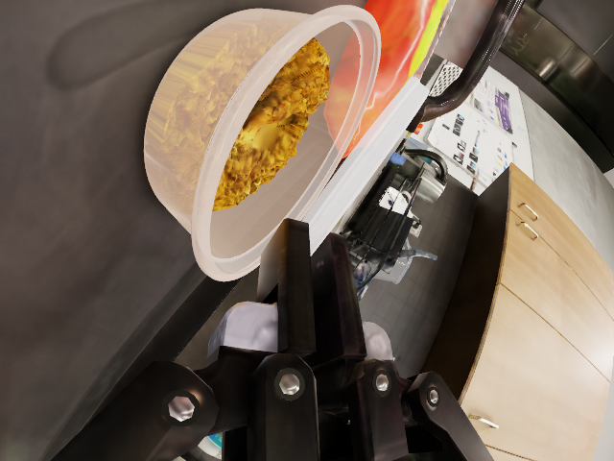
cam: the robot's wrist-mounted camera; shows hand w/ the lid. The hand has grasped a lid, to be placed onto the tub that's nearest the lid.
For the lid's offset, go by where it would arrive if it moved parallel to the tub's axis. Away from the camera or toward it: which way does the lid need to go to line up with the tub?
toward
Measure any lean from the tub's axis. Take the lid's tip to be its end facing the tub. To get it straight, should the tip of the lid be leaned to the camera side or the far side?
Lean it 6° to the far side.
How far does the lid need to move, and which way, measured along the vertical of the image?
1.7 mm toward the top
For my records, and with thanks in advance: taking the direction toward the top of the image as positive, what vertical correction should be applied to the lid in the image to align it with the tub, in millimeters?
+1.7 mm
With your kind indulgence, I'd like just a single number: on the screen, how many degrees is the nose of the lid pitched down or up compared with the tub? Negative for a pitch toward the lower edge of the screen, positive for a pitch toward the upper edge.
+5°
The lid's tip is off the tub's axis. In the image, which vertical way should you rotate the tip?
Down
